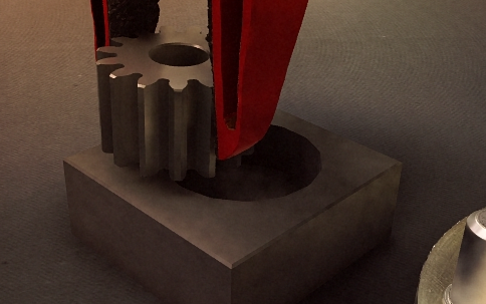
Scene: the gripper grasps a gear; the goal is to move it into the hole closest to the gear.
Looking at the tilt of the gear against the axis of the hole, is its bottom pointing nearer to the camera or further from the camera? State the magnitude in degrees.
further, 1 deg
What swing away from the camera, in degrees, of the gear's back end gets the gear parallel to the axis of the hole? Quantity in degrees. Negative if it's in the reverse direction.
+1
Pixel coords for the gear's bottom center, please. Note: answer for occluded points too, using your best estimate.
[178, 141]
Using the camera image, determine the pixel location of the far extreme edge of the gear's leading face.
[181, 106]
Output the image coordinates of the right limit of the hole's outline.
[322, 157]
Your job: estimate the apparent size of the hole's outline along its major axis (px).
160 px
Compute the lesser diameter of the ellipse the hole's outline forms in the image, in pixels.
80 px
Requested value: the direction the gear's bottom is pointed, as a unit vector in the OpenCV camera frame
[-0.06, 0.85, 0.52]
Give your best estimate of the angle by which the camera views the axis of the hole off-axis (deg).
60 deg
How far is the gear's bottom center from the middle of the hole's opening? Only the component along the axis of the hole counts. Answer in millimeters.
4.7 mm
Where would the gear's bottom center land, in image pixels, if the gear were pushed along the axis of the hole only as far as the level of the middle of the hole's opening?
[179, 156]
